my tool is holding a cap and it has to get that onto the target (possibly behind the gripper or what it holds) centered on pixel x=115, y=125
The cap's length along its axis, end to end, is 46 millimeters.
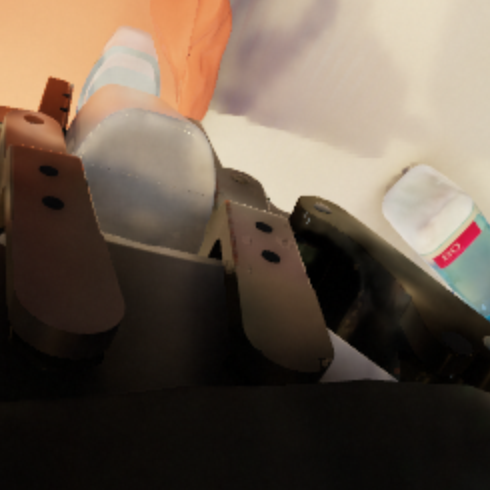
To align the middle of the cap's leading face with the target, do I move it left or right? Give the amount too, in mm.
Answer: Left, 0.7 mm
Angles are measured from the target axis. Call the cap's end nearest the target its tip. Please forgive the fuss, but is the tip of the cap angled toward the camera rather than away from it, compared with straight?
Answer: No
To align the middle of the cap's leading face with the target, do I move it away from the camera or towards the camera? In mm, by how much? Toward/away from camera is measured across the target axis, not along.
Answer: Towards, 0.1 mm
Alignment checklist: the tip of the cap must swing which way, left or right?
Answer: right
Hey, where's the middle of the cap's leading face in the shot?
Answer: [111, 170]
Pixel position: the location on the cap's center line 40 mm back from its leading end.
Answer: [126, 223]
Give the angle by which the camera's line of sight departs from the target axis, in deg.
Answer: 17 degrees
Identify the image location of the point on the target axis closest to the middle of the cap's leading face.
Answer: [109, 170]
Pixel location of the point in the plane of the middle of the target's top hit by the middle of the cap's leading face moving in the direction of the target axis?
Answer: [117, 126]
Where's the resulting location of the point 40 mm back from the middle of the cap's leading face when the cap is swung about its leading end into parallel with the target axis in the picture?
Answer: [102, 245]
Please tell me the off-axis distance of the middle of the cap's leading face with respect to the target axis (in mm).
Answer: 0.7 mm
